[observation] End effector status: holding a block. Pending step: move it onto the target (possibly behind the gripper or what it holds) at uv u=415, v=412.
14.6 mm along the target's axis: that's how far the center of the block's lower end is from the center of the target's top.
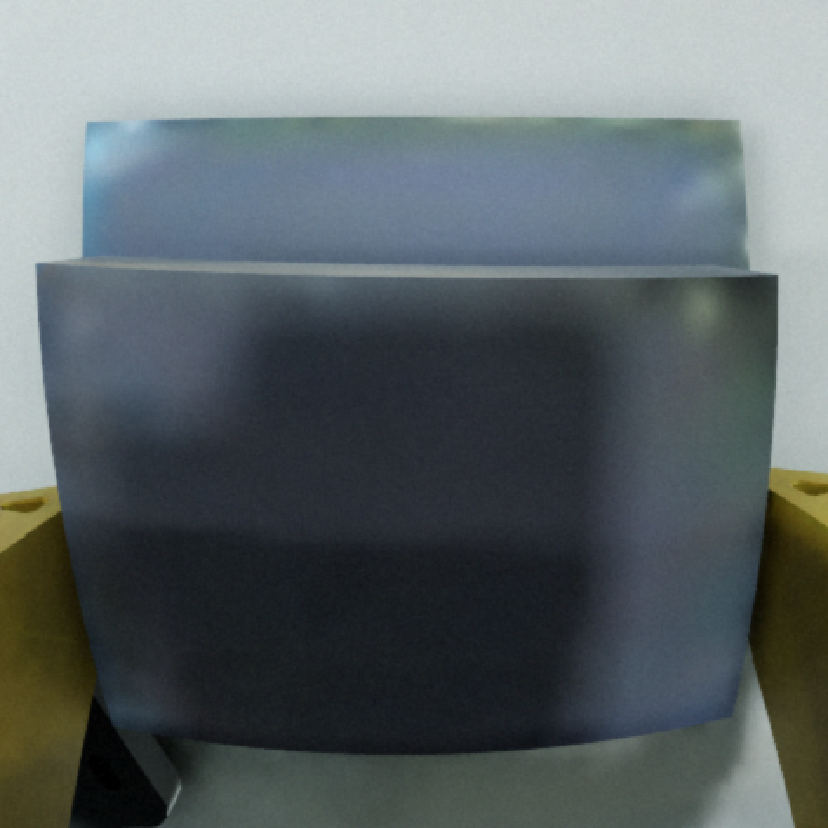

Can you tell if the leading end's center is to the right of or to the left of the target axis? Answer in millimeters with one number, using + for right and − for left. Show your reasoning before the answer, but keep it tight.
Leading end at [413, 492], target at [415, 412]
Gap along the axis ≈ 14.6 mm
Pushed straight on, it lands at [414, 465]
Its miss has a component of 1.6 px left
Scale that way ≈ 6.08 px/mm
Offset = 1.6 / 6.08 = 0.3 mm
Final answer: -0.3
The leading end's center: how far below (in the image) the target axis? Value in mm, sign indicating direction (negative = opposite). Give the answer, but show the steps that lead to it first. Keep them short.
Leading end at [413, 492], target at [415, 412]
Gap along the axis ≈ 14.6 mm
Pushed straight on, it lands at [414, 465]
Its miss has a component of 53.1 px toward the bottom of the picture
Scale that way ≈ 5.77 px/mm
Offset = 53.1 / 5.77 = 9.2 mm
Final answer: 9.2
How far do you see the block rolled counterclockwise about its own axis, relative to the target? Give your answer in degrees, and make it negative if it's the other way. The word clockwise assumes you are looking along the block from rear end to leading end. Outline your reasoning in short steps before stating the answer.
Across its leading end, its midline runs from [116, 476] to [710, 471]
Matched to the target, that would run from [116, 478] to [710, 469]
So it's rolled about 0°
Final answer: 0
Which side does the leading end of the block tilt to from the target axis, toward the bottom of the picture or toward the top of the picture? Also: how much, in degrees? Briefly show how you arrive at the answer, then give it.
Leading end at [413, 492]
10 mm back along its center line: [413, 520]
If it were straight, that would be at [412, 515]
The difference has a component of 4.9 px toward the bottom of the picture
At about 6.86 px/mm, that's 4.9 / 6.86 = 0.7 mm
Its rear end leans asin(0.7 / 10) = 4° that way, so its leading end points toward the top of the picture
Final answer: 4° up
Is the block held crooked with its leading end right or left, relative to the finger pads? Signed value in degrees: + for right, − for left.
0
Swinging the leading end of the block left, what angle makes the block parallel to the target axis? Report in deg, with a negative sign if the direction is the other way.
-1
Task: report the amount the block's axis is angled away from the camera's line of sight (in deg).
23
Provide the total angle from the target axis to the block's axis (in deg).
4
